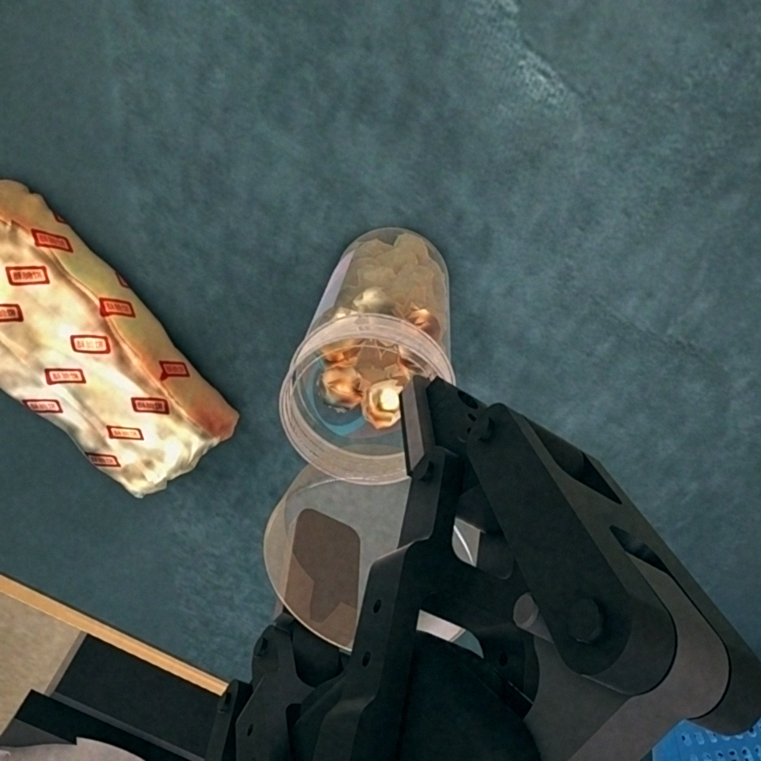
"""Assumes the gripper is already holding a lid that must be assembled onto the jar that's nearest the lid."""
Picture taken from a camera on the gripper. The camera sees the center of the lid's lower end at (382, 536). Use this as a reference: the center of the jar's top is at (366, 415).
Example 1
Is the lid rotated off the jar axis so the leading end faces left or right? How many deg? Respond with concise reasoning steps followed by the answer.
Leading end at (382, 536)
10 mm back along its center line: (373, 561)
If it were straight, that would be at (379, 564)
The difference has a component of 6.5 px left
At about 4.05 px/mm, that's 6.5 / 4.05 = 1.6 mm
Its tail end leans asin(1.6 / 10) = 9° that way, so its leading end points right
So: Right, 9°
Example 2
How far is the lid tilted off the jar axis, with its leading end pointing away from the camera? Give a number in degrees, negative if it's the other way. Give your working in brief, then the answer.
If it were straight, the lid would be seen about 44° from end-on
It's seen about 39° from end-on
Its tail end leans 44 - 39 = 5° toward the camera, so its leading end points away from the camera
So: 5
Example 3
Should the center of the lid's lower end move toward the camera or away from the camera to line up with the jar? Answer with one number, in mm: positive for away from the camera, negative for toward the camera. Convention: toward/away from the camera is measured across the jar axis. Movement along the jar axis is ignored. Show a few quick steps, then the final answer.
Leading end at (382, 536), jar at (366, 415)
Gap along the axis ≈ 40.7 mm
Pushed straight on, it lands at (393, 445)
Its miss has a component of 25.7 px away from the camera
Scale that way ≈ 2.65 px/mm
Offset = 25.7 / 2.65 = 9.7 mm
So: -9.7
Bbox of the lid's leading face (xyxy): [284, 444, 488, 618]
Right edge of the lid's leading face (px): (486, 563)
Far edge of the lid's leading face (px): (368, 613)
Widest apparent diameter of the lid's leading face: 210 px
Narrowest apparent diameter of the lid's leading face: 166 px
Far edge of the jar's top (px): (356, 484)
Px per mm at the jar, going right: 3.2
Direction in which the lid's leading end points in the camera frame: [0.23, -0.39, 0.89]
